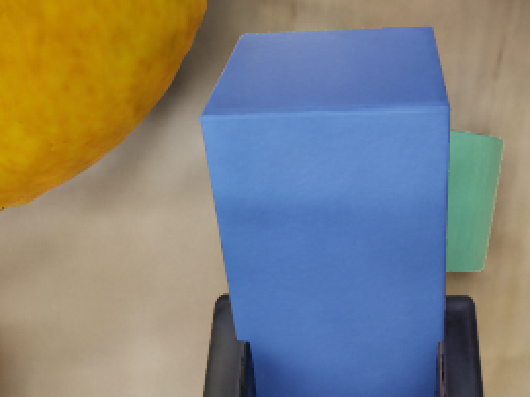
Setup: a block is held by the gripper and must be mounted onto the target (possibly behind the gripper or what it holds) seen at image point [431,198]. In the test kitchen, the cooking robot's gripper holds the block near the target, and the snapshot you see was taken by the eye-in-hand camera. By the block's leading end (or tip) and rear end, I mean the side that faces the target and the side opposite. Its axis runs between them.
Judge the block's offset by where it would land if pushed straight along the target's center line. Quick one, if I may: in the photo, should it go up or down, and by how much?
Down, 1.9 mm
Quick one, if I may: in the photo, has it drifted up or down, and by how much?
Up, 1.9 mm
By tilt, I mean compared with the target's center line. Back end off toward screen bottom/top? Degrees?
Toward screen bottom, 27°
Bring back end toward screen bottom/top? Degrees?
Toward screen top, 27°
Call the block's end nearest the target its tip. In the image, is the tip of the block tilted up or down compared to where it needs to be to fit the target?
up
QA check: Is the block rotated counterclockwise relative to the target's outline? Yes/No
Yes
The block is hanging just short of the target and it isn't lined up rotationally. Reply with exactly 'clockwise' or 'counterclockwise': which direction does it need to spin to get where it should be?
clockwise
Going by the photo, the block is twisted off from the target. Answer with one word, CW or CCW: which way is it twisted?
CCW
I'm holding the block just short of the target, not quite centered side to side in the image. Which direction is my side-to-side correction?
Rightward.
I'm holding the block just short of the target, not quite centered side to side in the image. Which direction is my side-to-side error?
Leftward.
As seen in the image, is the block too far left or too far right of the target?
Too far left
